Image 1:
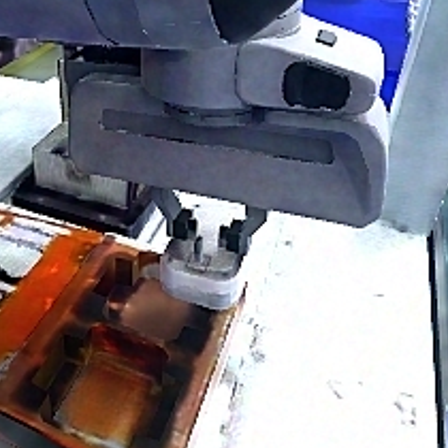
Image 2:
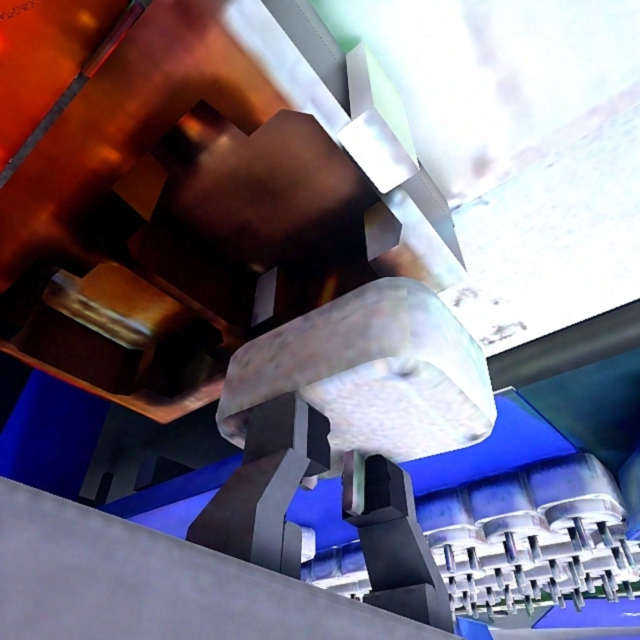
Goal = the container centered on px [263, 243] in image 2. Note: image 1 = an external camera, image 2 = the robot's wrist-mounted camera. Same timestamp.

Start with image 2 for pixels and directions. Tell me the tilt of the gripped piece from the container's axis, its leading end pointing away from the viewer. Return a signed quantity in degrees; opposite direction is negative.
0
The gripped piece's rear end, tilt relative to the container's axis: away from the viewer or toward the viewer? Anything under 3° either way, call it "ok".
ok
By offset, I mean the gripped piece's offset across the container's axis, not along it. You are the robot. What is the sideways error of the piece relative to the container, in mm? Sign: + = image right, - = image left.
+32.1 mm
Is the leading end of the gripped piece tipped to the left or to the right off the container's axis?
Right
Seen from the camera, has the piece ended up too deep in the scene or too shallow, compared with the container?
Too deep
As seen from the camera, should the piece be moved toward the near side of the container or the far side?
near
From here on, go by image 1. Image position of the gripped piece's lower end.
[209, 268]
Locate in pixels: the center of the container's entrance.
[156, 291]
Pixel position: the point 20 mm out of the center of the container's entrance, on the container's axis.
[157, 272]
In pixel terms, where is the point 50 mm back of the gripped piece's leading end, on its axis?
[210, 216]
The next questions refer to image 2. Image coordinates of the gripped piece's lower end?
[351, 354]
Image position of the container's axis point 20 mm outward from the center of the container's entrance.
[258, 283]
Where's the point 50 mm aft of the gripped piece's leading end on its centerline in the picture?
[346, 501]
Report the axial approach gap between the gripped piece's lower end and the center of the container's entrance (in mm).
31.4 mm
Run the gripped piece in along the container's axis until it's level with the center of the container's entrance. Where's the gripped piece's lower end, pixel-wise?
[348, 289]
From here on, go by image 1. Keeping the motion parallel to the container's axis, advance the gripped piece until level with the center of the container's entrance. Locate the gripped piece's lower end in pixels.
[206, 298]
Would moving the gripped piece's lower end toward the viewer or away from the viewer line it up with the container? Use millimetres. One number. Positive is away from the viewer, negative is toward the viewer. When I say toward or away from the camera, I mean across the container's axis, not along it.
0.9
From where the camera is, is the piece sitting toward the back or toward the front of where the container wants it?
front
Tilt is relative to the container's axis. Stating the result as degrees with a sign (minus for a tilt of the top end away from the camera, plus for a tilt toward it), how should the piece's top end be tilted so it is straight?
-2°
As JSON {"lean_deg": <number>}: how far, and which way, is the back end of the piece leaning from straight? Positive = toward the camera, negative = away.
{"lean_deg": 2}
